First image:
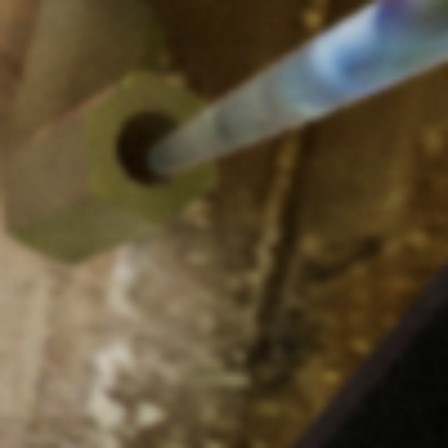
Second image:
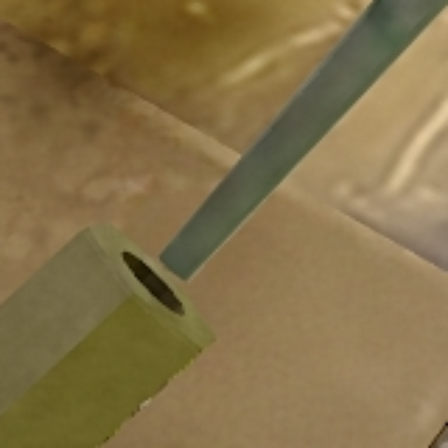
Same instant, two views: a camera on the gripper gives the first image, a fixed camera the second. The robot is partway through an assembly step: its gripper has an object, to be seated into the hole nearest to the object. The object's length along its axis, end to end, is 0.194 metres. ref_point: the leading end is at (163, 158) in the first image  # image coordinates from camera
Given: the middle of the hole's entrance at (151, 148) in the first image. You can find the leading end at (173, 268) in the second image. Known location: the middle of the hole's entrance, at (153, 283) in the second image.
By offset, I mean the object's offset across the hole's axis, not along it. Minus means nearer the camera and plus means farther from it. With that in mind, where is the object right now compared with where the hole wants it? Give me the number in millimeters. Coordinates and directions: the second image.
-1.6 mm
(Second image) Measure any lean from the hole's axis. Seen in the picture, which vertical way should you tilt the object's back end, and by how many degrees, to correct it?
Down, 6°
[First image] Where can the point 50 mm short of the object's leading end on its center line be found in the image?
(299, 90)
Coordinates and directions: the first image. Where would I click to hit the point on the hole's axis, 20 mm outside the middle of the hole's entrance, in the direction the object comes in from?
(217, 115)
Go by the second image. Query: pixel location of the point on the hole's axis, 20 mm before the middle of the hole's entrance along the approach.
(315, 133)
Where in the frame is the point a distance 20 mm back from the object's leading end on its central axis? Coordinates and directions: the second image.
(319, 102)
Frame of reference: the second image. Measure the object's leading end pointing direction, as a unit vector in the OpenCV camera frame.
[-0.66, 0.75, 0.05]
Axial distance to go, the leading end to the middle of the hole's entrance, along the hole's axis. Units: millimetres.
2.5 mm
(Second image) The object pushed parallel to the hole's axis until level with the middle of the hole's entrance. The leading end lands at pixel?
(153, 287)
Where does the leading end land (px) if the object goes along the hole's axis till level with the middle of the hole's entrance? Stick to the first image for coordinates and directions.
(155, 162)
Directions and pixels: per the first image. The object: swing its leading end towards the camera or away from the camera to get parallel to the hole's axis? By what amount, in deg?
Towards, 6°
